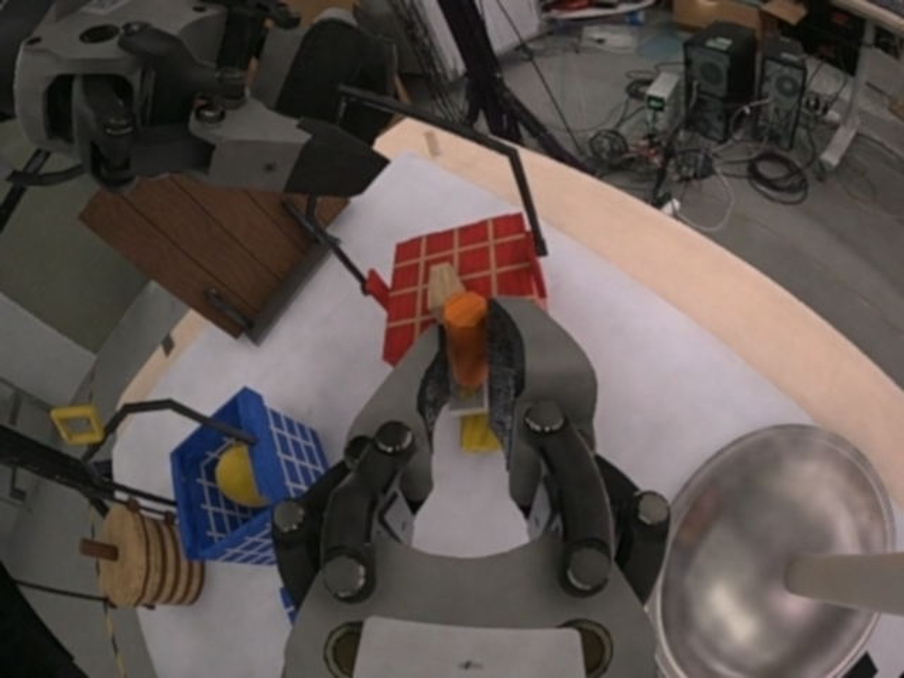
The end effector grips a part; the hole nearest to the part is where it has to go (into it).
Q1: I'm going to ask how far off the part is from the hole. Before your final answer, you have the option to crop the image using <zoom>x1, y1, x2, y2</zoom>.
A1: <zoom>400, 320, 550, 470</zoom>
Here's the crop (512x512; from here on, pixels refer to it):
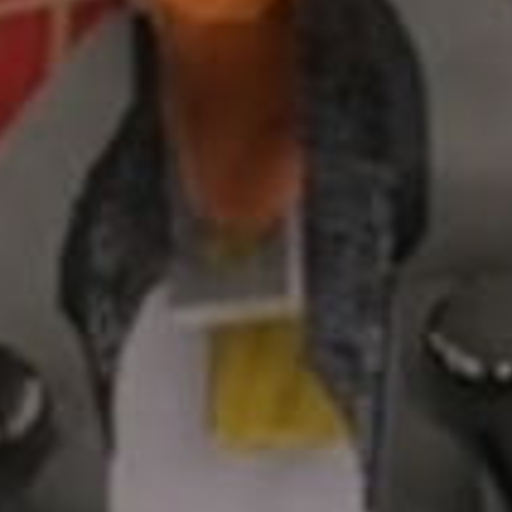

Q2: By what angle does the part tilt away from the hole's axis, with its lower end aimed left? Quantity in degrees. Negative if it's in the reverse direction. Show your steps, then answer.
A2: Lower end at (247, 229)
50 mm back along its center line: (227, 12)
If it were straight, that would be at (81, 33)
The difference has a component of 141.4 px right
At about 10.34 px/mm, that's 141.4 / 10.34 = 13.7 mm
Its tail end leans asin(13.7 / 50) = 16° that way, so its lower end points left
Answer: +16

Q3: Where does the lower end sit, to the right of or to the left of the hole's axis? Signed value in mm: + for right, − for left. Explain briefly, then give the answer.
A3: Lower end at (247, 229), hole at (227, 236)
Gap along the axis ≈ 1.2 mm
Pushed straight in, it lands at (250, 233)
Its miss has a component of 23.4 px right
Scale that way ≈ 7.7 px/mm
Offset = 23.4 / 7.7 = 3.0 mm
Answer: +3.0

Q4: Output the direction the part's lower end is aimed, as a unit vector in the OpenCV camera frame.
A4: [0.08, 0.50, 0.86]

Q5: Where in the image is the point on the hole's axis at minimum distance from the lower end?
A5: (224, 233)
